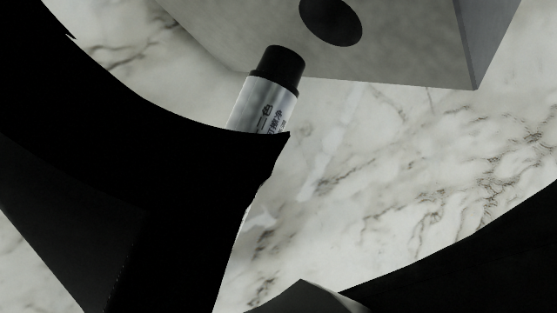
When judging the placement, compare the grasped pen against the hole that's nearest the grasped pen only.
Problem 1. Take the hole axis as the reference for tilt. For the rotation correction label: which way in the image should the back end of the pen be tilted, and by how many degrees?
Left, 8°
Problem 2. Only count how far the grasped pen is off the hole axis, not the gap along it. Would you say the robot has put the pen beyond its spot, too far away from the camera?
Yes
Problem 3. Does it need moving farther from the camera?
No.
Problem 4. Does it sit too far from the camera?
Yes.
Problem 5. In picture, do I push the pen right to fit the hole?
Yes
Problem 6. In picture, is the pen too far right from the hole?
No
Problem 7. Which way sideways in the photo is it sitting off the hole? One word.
left
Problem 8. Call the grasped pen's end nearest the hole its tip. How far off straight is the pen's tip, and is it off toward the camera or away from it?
5°, toward the camera
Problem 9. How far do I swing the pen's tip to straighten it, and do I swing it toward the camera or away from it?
5°, away from the camera
